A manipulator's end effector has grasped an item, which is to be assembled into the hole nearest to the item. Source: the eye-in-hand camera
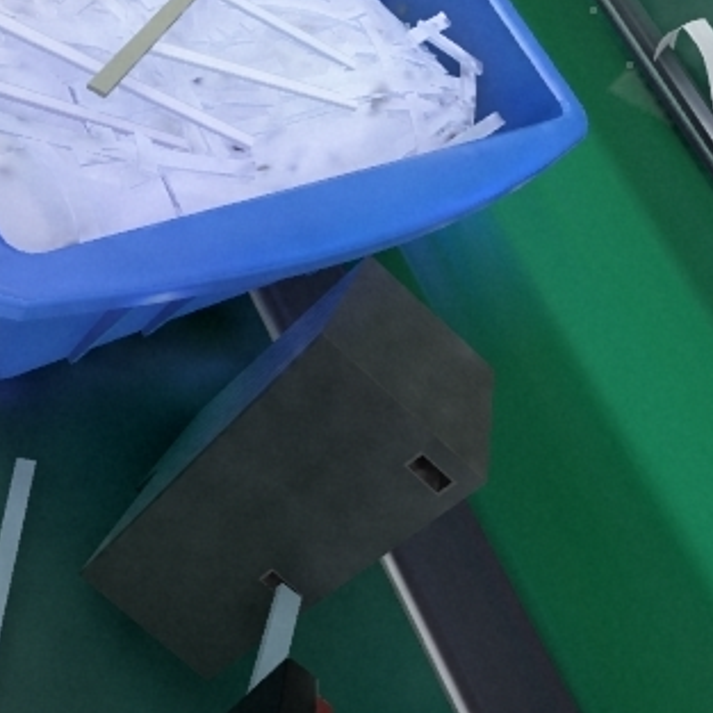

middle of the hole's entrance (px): [280, 587]
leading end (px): [289, 592]
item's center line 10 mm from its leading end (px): [276, 641]
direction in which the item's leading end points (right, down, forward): [0.18, -0.44, 0.88]
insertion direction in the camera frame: [0.26, -0.40, 0.88]
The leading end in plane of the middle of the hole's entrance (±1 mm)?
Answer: yes
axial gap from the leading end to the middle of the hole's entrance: 0.2 mm
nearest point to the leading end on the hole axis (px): [280, 588]
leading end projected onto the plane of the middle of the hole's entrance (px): [289, 591]
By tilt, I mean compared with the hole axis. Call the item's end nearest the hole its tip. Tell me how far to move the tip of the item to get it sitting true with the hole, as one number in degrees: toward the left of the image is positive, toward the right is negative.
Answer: -5°
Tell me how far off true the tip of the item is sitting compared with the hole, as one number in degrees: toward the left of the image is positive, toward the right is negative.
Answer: 5°
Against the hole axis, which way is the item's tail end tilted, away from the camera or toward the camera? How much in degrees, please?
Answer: 1° away
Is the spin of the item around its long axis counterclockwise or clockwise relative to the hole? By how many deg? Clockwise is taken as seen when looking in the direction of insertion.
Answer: Unclear from this view: probably between 19° clockwise and 11° counterclockwise. I'd look again from closer, or from another side.
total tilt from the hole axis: 5°
